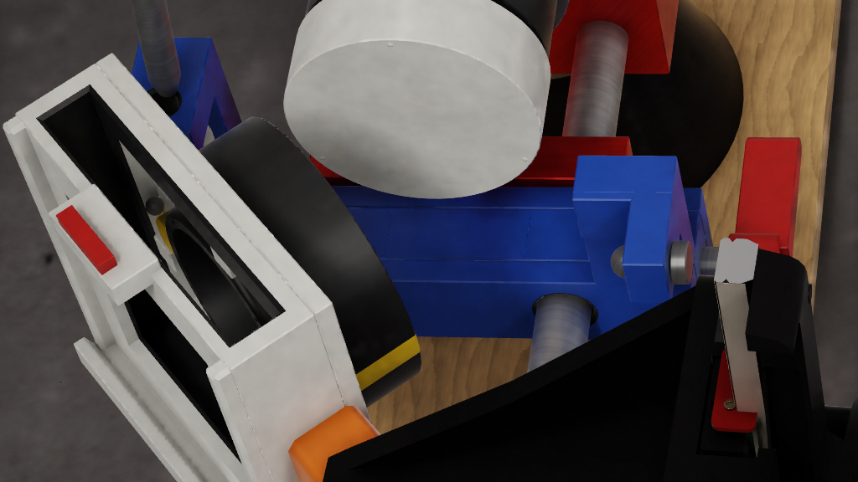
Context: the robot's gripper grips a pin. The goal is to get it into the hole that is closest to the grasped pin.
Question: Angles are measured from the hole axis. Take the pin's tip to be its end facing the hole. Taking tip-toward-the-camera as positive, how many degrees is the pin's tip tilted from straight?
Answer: -3 degrees
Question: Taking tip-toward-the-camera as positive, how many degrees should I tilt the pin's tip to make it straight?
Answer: 3 degrees
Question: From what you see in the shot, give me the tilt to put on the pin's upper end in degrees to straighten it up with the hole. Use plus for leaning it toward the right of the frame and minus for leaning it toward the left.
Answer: -5°
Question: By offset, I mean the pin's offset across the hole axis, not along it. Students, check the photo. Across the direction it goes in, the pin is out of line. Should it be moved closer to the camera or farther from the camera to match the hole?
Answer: Closer
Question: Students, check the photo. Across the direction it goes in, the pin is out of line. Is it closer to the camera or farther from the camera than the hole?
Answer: Farther
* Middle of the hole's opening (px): x=160, y=103
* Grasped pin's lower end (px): x=167, y=90
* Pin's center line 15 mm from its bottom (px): x=158, y=45
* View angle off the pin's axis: 39 degrees
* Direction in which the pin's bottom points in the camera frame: [0.07, 0.58, 0.81]
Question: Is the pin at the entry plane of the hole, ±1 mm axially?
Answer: Yes
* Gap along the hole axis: 0.9 mm
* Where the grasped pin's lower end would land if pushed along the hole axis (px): x=168, y=92
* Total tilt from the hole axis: 6 degrees
